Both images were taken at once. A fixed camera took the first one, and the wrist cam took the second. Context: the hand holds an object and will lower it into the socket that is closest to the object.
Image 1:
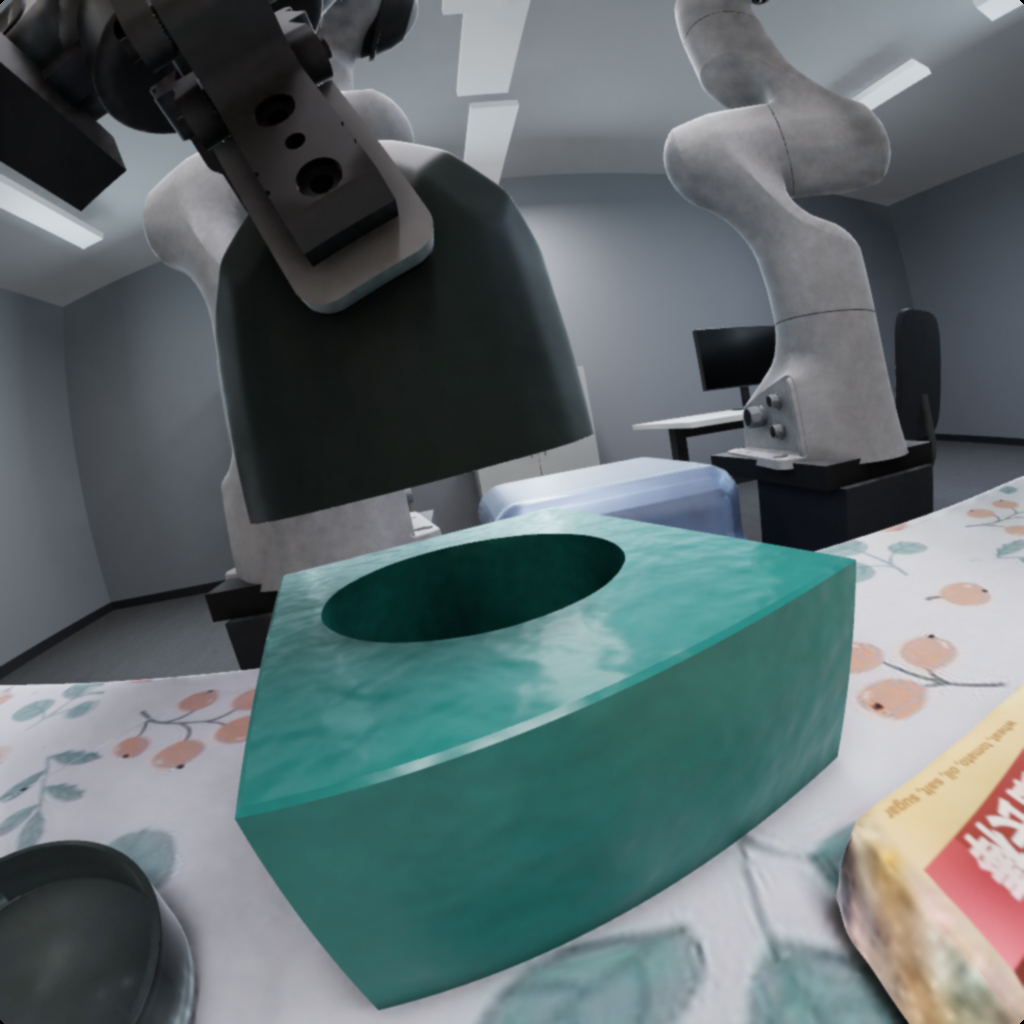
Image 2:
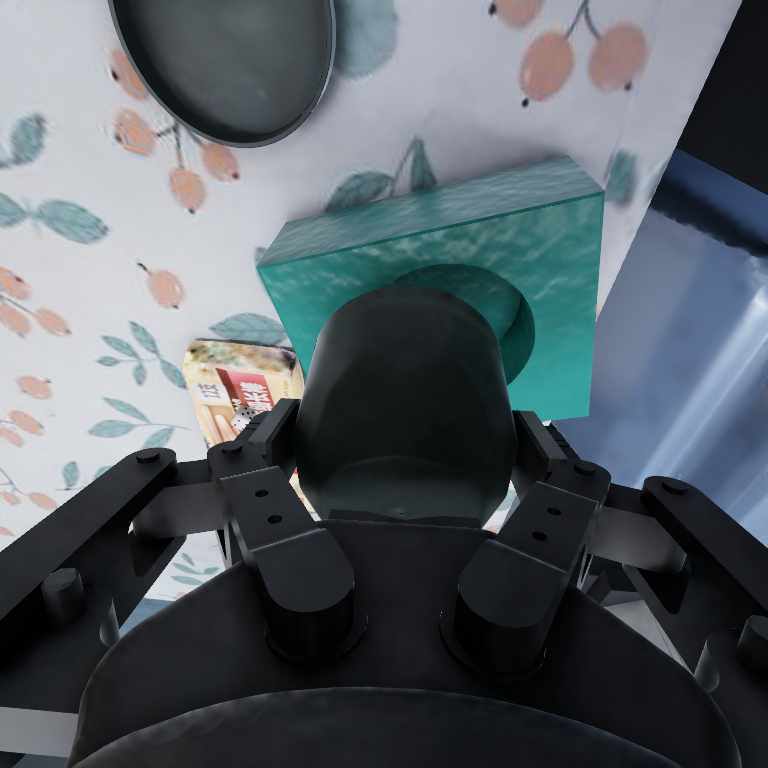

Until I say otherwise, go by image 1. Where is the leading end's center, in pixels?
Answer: (421, 473)
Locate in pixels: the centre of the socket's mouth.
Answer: (470, 575)
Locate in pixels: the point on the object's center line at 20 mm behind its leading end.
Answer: (399, 385)
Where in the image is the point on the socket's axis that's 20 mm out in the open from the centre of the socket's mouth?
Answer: (455, 502)
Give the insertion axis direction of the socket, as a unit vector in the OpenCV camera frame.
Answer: [0.18, 0.97, 0.17]
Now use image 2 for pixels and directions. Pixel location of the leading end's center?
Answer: (406, 372)
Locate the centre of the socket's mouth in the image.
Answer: (445, 344)
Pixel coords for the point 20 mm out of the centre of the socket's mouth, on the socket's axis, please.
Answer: (447, 371)
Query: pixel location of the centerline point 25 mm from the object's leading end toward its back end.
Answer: (404, 413)
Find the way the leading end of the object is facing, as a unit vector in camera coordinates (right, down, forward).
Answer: [0.06, -0.61, 0.79]
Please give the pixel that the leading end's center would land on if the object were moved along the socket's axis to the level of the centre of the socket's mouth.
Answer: (408, 331)
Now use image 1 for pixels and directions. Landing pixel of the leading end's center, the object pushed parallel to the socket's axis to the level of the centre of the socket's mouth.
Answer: (448, 601)
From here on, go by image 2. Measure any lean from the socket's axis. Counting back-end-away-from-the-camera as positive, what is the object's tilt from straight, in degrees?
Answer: -3.0 degrees
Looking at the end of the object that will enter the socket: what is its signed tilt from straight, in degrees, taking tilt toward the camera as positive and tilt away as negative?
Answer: -3.0°
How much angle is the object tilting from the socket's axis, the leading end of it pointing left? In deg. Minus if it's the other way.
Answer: +0.8
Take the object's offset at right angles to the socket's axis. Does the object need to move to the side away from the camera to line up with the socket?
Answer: Yes
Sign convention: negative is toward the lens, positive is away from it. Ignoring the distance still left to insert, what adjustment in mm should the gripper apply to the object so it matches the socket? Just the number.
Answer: 8
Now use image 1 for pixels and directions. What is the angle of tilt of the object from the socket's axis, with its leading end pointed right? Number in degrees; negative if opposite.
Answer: +3.1
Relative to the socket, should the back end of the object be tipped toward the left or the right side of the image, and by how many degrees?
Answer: Toward the right side, 3.1 degrees
